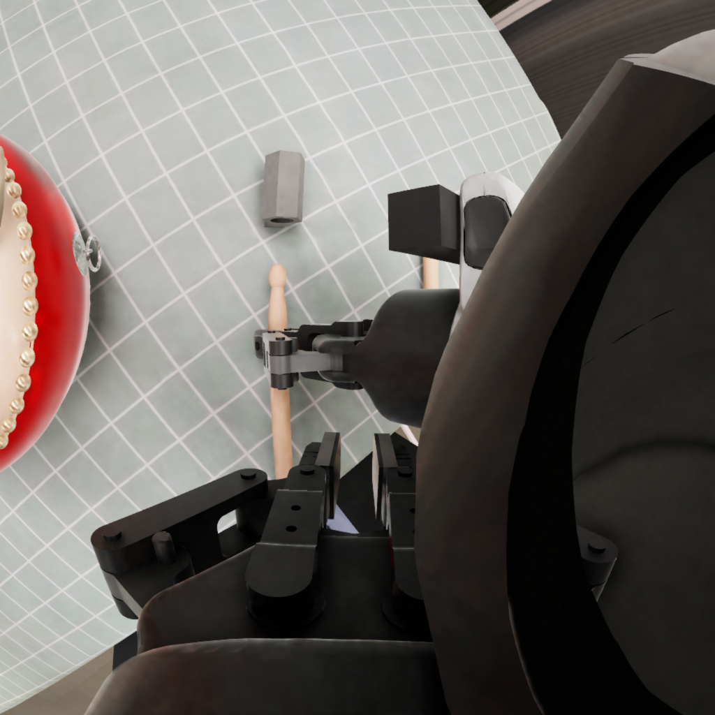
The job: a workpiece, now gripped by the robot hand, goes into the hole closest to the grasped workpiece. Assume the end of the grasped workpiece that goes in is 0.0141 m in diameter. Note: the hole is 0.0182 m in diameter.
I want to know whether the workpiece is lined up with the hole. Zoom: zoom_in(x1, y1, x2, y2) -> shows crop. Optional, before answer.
zoom_in(170, 160, 340, 330)
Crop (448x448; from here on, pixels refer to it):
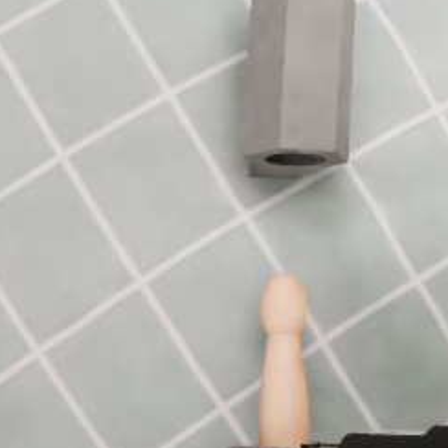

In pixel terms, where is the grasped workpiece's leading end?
(283, 273)

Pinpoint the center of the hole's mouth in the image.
(295, 159)

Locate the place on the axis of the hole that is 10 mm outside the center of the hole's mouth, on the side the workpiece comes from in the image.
(294, 192)

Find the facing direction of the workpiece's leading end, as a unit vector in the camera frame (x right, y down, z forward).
[0.01, -0.99, -0.17]

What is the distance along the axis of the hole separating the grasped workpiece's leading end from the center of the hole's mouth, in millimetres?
33.8 mm

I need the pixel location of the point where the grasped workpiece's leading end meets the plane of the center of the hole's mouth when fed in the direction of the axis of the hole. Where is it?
(287, 160)

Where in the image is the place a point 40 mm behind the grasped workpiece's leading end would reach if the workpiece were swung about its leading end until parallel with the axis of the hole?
(281, 410)

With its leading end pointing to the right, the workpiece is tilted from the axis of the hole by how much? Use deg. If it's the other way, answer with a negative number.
-0.9

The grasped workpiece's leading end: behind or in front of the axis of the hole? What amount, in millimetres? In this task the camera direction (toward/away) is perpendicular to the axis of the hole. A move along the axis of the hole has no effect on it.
Can't tell exactly from this view: probably between 2.0 mm in front and 9.0 mm behind. I'd look again from closer, or from another side.

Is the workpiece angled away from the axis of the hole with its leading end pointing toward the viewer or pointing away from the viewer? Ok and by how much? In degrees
Toward, 0.4°

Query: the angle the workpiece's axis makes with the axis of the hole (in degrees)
1.0°
